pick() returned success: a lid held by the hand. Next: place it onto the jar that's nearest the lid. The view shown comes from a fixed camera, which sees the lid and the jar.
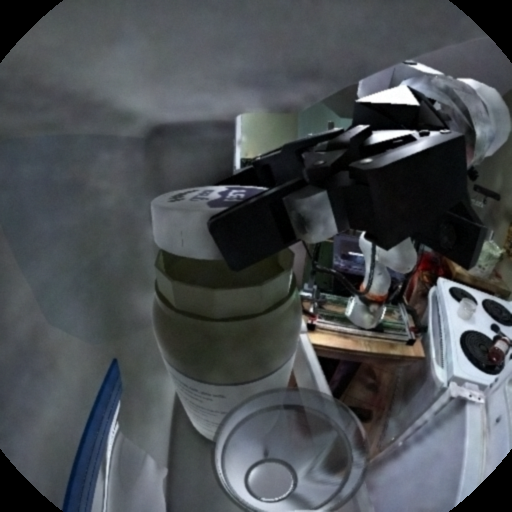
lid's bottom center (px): (225, 229)
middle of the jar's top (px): (224, 251)
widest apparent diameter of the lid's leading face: 142 px
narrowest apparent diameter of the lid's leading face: 48 px
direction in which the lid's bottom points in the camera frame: [-0.03, 0.90, 0.42]
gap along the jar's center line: 6 mm
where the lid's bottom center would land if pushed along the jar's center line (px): (225, 240)

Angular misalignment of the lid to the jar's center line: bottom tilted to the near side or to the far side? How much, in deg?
0°

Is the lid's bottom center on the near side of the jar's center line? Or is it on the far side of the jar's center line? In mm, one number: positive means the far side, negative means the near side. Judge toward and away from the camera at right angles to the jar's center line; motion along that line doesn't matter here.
15
